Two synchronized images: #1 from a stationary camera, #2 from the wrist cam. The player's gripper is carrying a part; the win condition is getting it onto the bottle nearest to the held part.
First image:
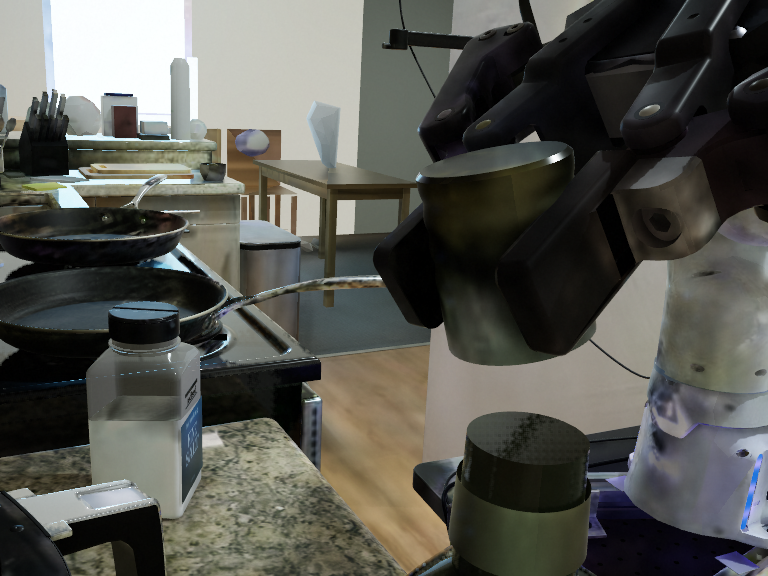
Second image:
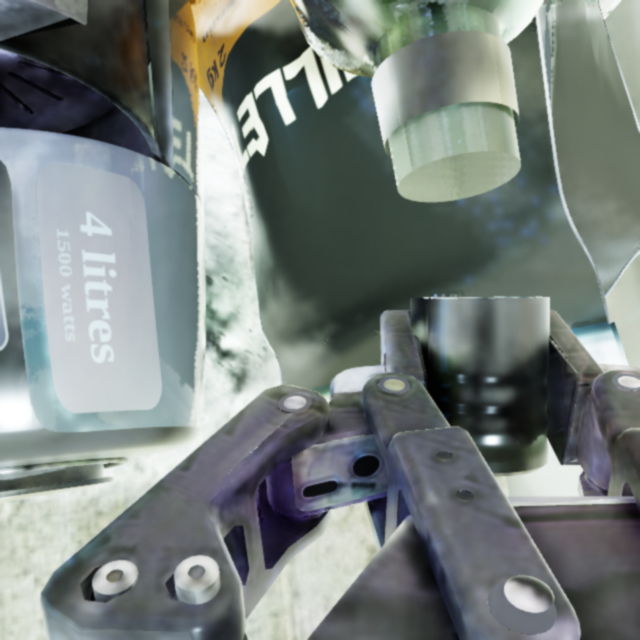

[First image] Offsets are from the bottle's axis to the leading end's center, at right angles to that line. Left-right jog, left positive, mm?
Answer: -3.7 mm

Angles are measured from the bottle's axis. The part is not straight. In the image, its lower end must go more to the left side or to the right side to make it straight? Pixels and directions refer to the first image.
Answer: left

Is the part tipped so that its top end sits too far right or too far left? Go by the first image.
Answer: left

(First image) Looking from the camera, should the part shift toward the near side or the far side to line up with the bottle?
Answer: Far side

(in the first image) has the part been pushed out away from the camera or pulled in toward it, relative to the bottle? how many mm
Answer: pulled in toward the camera, 7.1 mm

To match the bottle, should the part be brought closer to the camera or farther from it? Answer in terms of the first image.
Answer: Farther

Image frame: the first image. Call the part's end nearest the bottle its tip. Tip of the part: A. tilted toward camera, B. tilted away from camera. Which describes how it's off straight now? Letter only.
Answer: B
